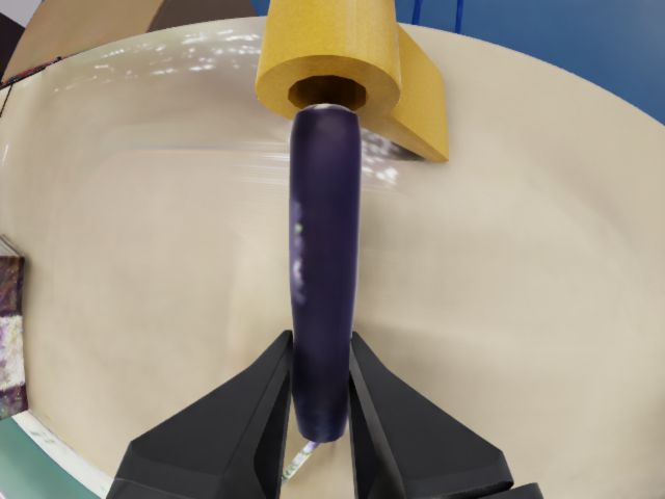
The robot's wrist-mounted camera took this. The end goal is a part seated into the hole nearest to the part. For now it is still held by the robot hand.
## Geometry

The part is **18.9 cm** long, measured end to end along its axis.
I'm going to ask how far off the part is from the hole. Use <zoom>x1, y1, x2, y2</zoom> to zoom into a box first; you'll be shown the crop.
<zoom>170, 70, 560, 460</zoom>
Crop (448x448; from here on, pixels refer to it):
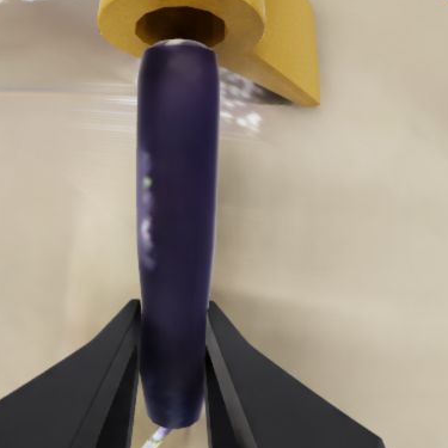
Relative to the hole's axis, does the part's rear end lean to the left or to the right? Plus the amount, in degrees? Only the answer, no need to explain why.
right, 1°
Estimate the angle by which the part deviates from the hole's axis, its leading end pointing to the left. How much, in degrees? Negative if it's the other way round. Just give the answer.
+1
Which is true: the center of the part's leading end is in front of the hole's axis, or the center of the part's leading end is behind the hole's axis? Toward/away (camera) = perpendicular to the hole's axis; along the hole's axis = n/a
behind
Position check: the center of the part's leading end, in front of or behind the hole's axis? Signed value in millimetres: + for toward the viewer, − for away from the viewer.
-4
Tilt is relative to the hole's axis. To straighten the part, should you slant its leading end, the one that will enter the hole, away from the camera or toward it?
away
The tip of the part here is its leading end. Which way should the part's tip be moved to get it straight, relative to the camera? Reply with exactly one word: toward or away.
away
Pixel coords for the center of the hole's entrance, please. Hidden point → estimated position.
[180, 31]
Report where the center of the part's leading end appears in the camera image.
[180, 45]
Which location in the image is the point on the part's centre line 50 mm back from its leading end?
[174, 226]
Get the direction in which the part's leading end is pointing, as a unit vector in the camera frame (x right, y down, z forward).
[0.03, -0.98, -0.21]
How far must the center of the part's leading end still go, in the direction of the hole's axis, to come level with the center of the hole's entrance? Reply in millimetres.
2 mm
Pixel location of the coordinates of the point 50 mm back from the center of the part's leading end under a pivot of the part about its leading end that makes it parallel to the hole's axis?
[172, 233]
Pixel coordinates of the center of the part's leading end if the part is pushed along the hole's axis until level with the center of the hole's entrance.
[180, 38]
